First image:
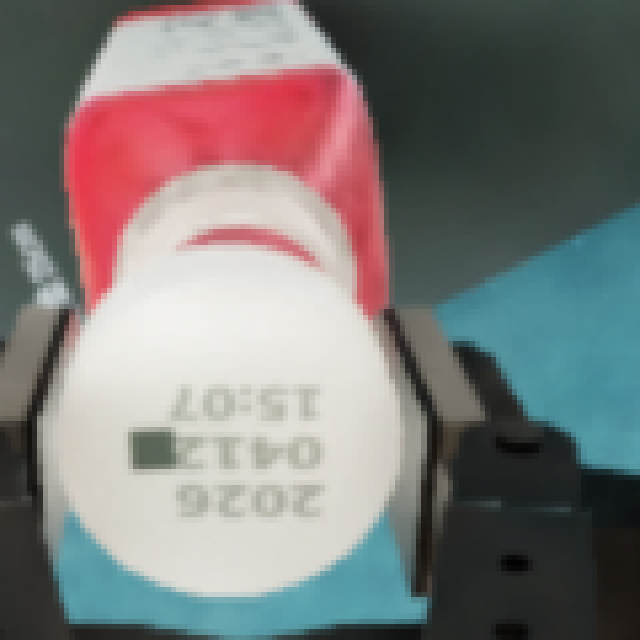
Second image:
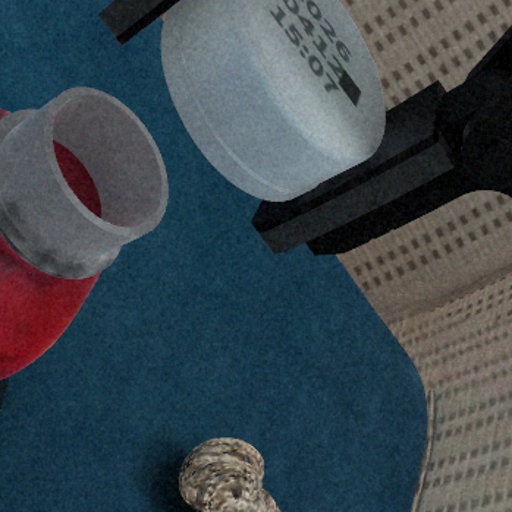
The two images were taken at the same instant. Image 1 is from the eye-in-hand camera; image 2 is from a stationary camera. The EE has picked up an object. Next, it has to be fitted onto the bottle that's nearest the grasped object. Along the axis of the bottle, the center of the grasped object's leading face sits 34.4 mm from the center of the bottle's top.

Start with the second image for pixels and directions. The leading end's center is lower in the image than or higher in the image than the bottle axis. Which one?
lower

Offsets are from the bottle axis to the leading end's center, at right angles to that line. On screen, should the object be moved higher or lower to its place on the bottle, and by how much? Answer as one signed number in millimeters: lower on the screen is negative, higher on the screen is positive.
+3.0 mm

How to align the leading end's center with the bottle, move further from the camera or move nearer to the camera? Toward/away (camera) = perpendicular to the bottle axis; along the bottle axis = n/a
further

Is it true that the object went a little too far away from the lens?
No

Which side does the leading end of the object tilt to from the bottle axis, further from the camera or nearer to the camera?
further

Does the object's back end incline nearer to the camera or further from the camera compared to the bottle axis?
nearer
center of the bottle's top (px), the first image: (239,319)
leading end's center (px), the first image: (226,398)
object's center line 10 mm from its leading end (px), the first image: (228,427)
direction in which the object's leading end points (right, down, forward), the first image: [-0.01, -0.11, 0.99]
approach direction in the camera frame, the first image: [-0.01, -0.20, 0.98]
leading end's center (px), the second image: (244,93)
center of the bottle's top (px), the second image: (111,158)
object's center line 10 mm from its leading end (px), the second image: (288,66)
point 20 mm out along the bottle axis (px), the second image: (182,113)
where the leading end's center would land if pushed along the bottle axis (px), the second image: (112,175)
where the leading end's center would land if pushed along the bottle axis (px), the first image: (222,302)

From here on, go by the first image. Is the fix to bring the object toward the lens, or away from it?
Away from the lens, 3.1 mm.
